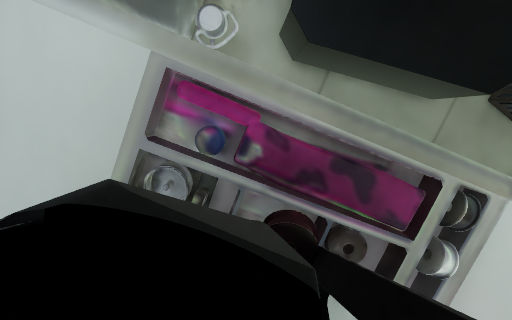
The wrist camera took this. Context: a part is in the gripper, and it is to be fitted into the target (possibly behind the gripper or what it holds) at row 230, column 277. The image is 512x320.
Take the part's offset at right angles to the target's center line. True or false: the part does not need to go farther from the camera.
False

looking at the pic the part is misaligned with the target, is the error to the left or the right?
to the right

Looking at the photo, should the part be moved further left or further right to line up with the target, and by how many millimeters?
Further left, 4.0 mm

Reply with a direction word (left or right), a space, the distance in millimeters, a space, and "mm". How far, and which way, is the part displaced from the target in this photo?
right 4.0 mm

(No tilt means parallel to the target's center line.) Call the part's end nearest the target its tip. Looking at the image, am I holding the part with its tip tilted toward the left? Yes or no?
No

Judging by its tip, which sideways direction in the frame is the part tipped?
Right

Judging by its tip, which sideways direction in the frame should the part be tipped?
Left

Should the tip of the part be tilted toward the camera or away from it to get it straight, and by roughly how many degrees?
Away from the camera, 7°
